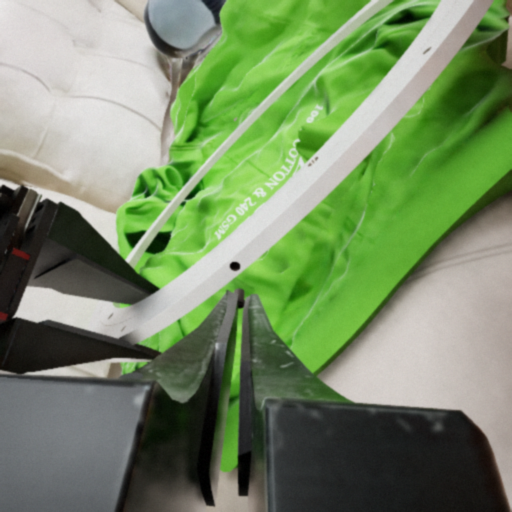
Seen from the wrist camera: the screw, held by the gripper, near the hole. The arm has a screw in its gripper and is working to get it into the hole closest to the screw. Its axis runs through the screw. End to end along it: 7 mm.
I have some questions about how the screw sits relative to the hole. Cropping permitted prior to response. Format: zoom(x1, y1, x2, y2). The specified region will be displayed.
zoom(180, 250, 280, 350)
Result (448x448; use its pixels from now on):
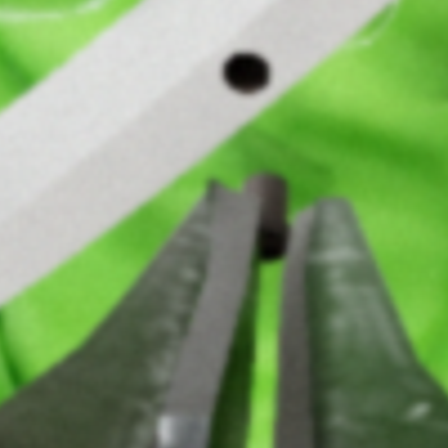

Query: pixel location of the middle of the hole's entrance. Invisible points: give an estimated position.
[246, 73]

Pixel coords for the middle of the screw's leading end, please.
[265, 188]

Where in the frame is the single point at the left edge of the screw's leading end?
[241, 186]

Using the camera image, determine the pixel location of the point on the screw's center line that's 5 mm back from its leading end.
[264, 229]

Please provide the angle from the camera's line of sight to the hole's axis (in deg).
31 degrees

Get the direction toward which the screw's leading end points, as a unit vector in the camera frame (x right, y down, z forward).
[-0.02, -0.63, 0.77]

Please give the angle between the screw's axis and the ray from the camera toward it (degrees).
45 degrees

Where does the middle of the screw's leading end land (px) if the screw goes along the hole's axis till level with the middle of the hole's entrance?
[273, 133]

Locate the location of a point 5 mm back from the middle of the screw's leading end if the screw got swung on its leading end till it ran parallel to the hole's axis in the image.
[260, 222]

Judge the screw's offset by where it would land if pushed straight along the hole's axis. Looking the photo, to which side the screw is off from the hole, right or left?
Right

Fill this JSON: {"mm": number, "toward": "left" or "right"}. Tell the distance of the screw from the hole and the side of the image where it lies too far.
{"mm": 3.2, "toward": "right"}

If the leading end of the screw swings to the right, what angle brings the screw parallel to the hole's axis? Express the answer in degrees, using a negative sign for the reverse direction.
+5

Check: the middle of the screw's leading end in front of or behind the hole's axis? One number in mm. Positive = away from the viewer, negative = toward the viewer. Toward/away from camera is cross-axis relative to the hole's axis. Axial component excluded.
+5.9

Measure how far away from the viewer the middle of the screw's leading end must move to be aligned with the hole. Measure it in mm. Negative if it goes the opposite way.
-5.9

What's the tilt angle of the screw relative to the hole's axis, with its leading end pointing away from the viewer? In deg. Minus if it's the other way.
-9
